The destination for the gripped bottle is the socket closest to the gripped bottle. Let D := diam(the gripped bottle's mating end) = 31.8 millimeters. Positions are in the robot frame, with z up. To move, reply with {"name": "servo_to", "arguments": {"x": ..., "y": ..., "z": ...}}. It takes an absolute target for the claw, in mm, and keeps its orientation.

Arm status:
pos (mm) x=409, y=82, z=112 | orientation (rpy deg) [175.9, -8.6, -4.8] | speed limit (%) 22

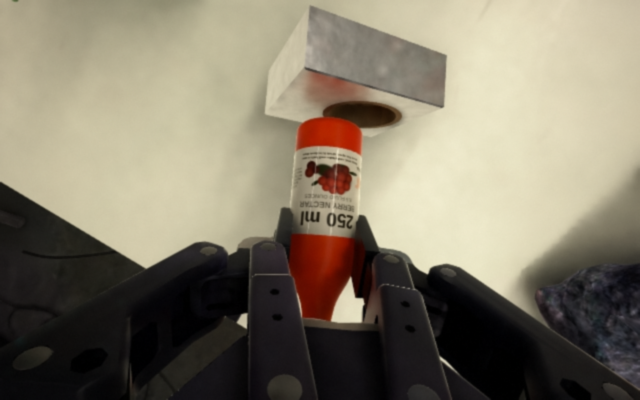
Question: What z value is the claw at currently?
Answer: 112
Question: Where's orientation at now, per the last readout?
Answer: [175.9, -8.6, -4.8]
